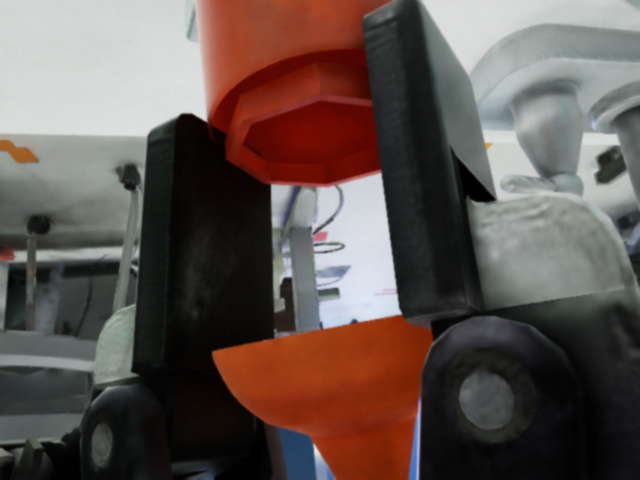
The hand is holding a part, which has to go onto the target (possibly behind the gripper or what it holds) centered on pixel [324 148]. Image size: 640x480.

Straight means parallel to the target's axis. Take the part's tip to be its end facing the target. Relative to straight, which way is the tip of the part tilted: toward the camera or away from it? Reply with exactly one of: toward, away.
toward

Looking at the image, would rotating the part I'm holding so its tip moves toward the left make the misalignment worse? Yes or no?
Yes

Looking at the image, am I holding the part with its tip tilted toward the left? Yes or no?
Yes

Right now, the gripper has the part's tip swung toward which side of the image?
Left
